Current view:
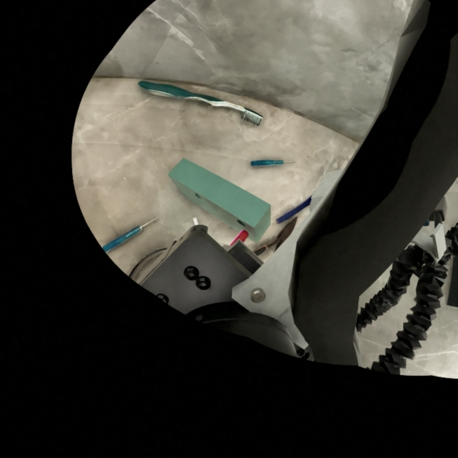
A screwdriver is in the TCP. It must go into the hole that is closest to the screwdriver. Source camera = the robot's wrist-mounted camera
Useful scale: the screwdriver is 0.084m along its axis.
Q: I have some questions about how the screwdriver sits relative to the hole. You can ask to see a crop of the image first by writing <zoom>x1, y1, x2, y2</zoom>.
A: <zoom>200, 170, 300, 270</zoom>
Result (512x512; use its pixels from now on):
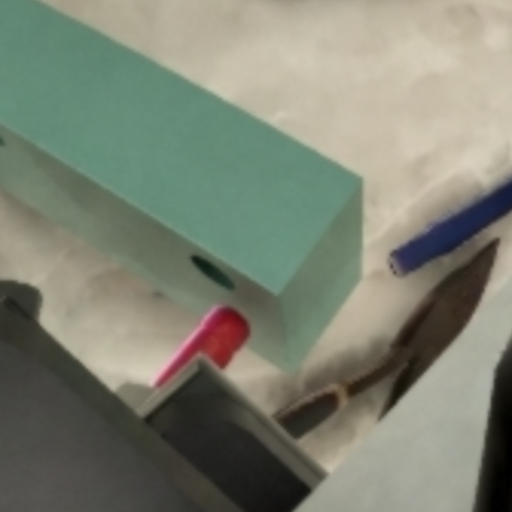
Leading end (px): (239, 312)
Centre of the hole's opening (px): (212, 272)
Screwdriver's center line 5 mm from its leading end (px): (221, 334)
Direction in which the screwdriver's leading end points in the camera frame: [0.63, -0.76, 0.12]
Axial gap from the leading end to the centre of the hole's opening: 2.4 mm
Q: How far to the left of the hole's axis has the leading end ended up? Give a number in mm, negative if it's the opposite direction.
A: -7.9
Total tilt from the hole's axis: 4.6°
